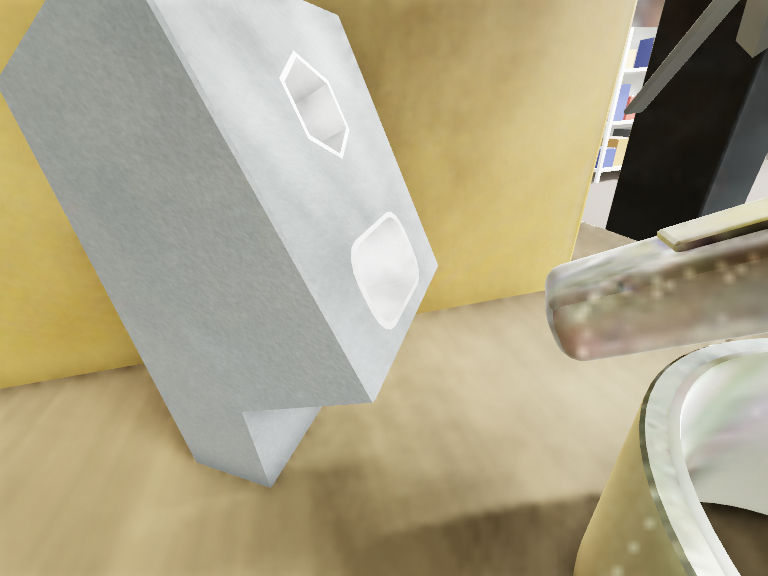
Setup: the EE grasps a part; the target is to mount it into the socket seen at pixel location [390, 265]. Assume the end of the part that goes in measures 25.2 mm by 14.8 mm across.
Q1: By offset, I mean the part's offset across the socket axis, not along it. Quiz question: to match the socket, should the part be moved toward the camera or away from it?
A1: Toward it

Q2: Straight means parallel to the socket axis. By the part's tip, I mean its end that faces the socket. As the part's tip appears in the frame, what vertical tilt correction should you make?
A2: Tip tilted up

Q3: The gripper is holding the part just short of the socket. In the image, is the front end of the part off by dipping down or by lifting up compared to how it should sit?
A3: down

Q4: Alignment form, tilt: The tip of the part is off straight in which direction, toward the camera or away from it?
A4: The tip is off straight by 3° away from the camera.

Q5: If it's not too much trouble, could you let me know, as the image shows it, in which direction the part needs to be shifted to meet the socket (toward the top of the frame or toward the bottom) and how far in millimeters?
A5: Toward the top of the frame, 18.8 mm
